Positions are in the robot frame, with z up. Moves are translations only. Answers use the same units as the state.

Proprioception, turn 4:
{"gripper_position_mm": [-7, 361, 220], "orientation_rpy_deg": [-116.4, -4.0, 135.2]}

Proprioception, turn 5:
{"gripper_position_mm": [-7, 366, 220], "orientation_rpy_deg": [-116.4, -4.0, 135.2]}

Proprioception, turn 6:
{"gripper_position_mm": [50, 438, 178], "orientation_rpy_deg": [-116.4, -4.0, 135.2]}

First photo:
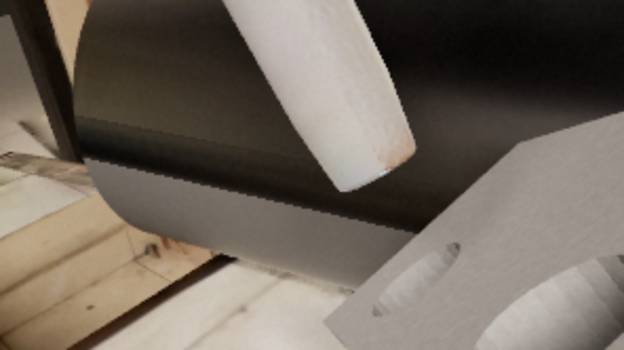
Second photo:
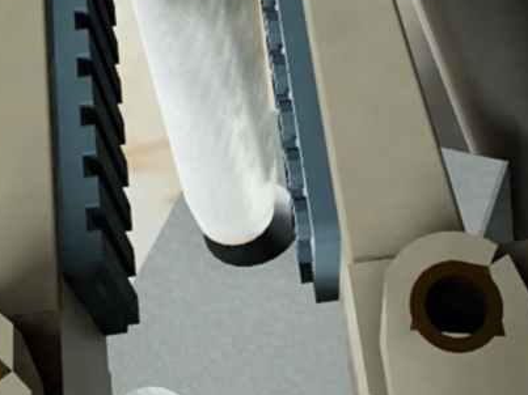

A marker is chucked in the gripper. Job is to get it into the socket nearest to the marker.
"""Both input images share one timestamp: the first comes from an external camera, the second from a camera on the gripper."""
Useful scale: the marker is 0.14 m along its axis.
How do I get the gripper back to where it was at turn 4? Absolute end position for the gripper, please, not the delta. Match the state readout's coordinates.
[-7, 361, 220]
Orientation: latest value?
[-116.4, -4.0, 135.2]
